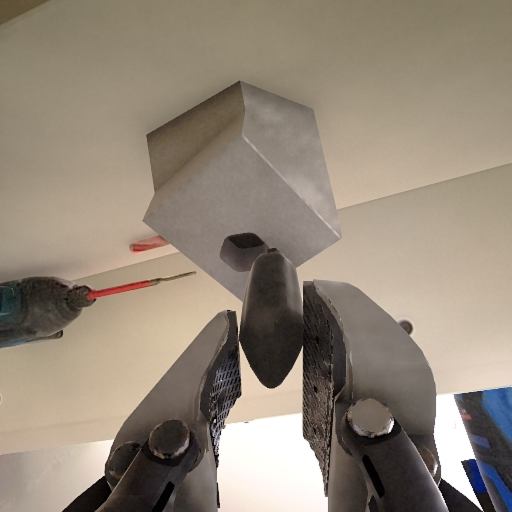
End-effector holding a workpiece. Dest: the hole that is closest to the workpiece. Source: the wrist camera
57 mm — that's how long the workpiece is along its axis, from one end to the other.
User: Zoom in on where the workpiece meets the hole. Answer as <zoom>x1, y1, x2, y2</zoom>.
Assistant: <zoom>200, 180, 410, 390</zoom>
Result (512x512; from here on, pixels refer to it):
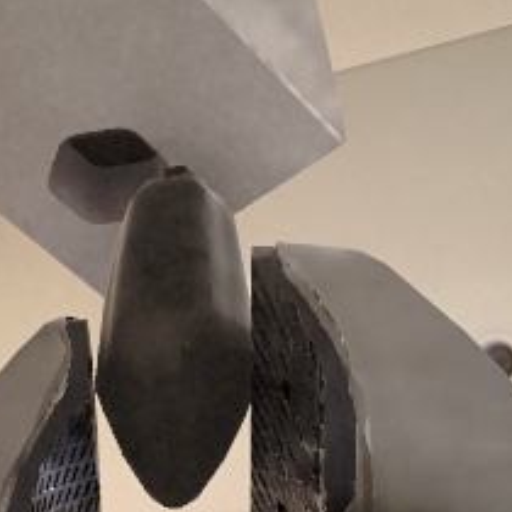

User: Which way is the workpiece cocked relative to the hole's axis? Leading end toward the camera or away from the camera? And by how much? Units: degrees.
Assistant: 1° away

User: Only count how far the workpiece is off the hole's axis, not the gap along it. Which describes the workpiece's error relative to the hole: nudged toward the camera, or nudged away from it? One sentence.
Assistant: It's nudged toward the camera.

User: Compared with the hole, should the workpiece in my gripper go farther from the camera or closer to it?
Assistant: It should go farther from the camera.

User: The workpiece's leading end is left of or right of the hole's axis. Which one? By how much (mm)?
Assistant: 10.4 mm right

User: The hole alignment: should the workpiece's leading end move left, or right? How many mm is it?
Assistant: 10.4 mm left

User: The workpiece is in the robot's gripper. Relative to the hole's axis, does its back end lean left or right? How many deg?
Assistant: 0°
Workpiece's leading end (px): [177, 180]
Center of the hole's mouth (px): [108, 177]
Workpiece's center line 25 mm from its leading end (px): [176, 294]
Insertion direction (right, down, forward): [0.04, -0.61, 0.79]
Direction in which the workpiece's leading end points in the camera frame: [0.04, -0.60, 0.80]
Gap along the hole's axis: 4.3 mm
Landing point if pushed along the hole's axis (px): [177, 162]
